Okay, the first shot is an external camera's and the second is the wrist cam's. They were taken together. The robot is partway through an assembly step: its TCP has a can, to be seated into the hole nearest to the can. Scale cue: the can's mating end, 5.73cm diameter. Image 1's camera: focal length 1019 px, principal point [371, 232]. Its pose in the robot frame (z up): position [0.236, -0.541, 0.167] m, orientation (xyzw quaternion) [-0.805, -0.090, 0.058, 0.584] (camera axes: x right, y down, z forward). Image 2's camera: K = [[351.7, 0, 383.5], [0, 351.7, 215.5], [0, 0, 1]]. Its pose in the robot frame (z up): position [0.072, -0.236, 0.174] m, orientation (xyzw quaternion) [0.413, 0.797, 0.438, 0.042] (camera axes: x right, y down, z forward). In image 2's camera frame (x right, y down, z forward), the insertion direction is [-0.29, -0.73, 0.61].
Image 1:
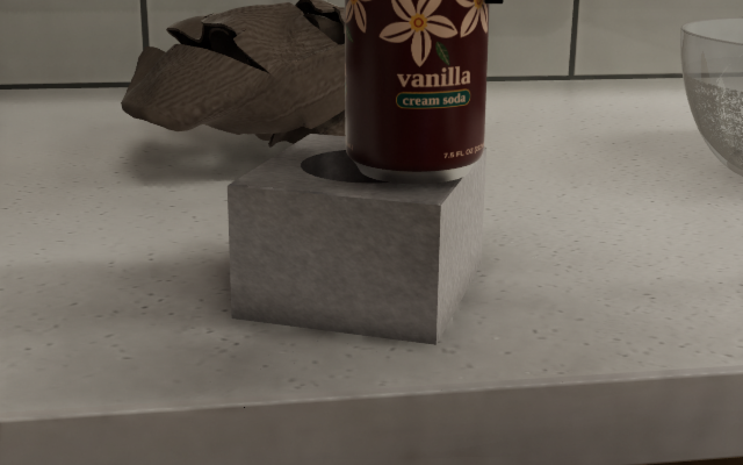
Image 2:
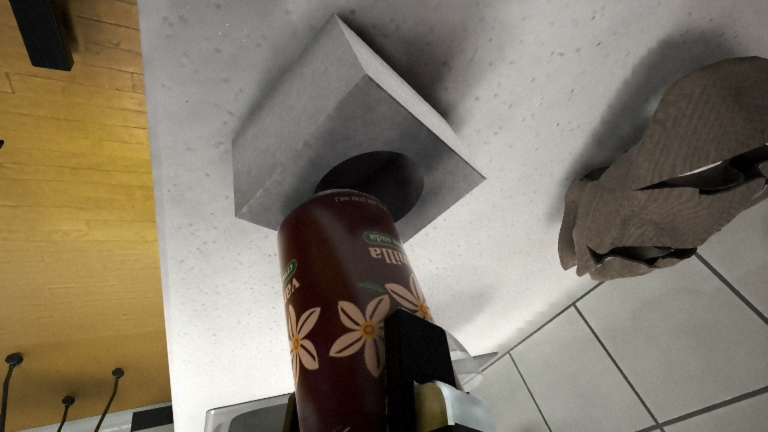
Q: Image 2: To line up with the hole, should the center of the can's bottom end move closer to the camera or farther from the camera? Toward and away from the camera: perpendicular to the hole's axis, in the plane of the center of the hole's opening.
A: closer

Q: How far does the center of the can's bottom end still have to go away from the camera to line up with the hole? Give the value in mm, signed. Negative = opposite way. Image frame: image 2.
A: -7.2

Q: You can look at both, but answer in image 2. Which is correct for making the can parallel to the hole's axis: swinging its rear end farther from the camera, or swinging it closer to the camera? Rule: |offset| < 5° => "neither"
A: neither

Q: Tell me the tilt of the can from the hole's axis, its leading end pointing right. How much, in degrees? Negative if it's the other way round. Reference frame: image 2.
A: 0

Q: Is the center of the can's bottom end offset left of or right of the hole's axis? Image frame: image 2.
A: left

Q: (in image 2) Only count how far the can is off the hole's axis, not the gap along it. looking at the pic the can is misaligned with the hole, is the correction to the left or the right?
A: to the right
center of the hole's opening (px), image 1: [368, 165]
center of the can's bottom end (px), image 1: [414, 169]
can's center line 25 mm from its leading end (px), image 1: [415, 110]
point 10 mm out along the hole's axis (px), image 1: [368, 142]
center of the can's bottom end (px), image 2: [332, 221]
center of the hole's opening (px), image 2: [369, 197]
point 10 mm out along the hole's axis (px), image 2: [375, 212]
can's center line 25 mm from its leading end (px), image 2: [343, 261]
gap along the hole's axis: 1.4 mm
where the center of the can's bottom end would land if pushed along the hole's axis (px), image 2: [332, 219]
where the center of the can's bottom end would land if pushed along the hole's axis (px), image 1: [414, 172]

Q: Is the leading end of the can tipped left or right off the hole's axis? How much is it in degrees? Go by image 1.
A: 0°
